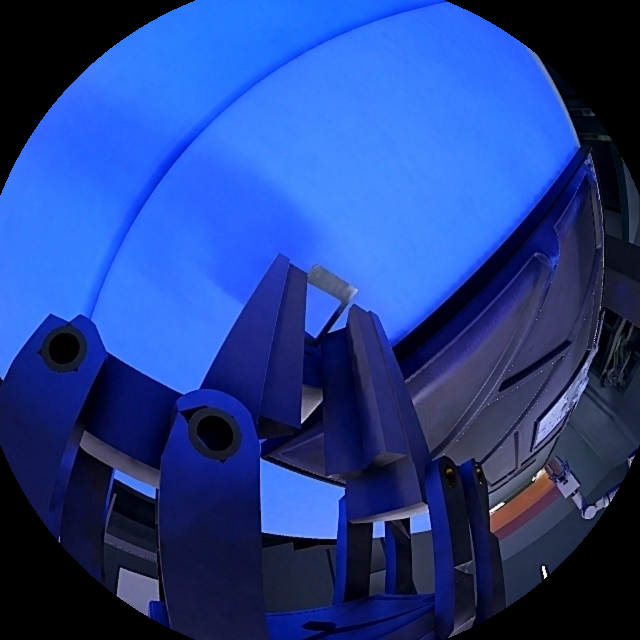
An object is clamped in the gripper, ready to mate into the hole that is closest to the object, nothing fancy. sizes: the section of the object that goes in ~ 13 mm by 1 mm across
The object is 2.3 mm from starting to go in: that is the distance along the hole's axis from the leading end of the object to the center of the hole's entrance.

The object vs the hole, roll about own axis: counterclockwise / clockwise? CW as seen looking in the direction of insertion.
Counterclockwise
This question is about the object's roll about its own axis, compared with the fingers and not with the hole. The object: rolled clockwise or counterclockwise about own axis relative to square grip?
Counterclockwise
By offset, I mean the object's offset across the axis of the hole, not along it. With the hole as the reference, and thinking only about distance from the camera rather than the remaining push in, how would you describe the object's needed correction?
Closer to the camera
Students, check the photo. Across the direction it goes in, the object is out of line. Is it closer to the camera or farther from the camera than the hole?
Farther
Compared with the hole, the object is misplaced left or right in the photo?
Right
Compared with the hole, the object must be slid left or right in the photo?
Left
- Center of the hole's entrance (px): (295, 347)
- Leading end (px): (303, 343)
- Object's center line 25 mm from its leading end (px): (340, 291)
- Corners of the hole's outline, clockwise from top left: (278, 338), (310, 353), (311, 356), (278, 341)
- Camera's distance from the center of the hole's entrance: 9.2 cm
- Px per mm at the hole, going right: 2.6
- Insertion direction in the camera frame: [-0.55, 0.78, 0.29]
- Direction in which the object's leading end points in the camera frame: [-0.56, 0.80, 0.24]
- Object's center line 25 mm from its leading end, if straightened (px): (340, 291)
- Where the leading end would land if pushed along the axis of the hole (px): (300, 347)
